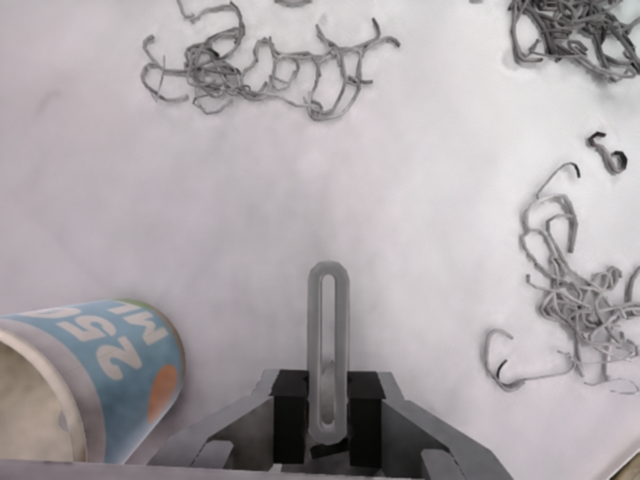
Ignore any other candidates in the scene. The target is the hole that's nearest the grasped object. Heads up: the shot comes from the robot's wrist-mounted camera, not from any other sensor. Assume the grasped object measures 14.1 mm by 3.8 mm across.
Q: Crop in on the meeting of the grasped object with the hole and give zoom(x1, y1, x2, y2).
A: zoom(170, 250, 400, 480)
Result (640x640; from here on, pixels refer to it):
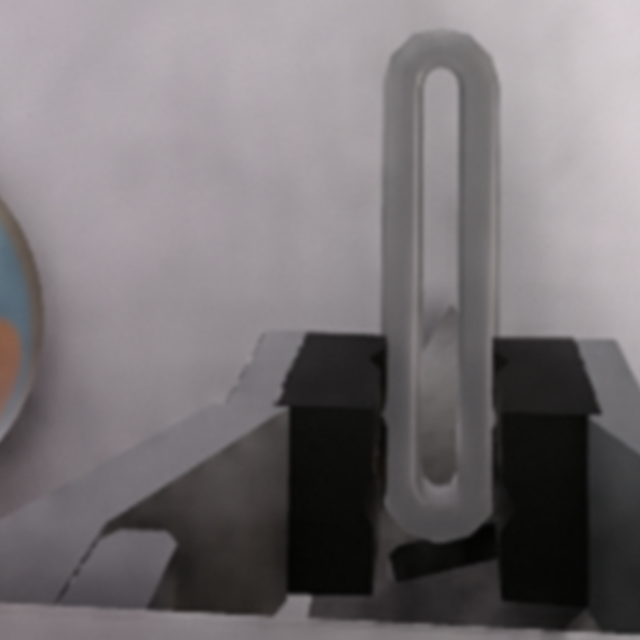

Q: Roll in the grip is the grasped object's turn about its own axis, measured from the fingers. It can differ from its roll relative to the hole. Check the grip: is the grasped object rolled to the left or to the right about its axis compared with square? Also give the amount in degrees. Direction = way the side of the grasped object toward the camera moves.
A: 0.7° right

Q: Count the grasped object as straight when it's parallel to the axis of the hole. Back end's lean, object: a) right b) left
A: a

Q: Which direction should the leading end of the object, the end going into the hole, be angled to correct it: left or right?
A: right

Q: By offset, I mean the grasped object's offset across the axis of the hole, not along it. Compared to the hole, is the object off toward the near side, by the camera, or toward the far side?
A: Toward the near side, 1.4 mm.

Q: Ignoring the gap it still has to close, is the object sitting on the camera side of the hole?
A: Yes

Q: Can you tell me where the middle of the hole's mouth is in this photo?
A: (449, 550)

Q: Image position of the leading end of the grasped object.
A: (438, 536)

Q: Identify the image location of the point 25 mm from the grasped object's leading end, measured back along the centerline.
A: (440, 320)

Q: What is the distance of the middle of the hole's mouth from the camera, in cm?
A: 10.7 cm

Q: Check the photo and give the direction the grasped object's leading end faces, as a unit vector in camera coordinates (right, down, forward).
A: [-0.01, 1.00, -0.05]

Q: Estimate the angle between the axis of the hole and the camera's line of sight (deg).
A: 52.3

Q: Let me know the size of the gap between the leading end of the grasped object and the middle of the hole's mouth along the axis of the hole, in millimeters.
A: 3.2

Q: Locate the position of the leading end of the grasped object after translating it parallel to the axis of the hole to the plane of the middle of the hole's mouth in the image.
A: (446, 562)

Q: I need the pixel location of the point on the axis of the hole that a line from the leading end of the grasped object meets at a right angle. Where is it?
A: (442, 524)

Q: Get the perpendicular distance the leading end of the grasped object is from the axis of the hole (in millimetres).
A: 1.6
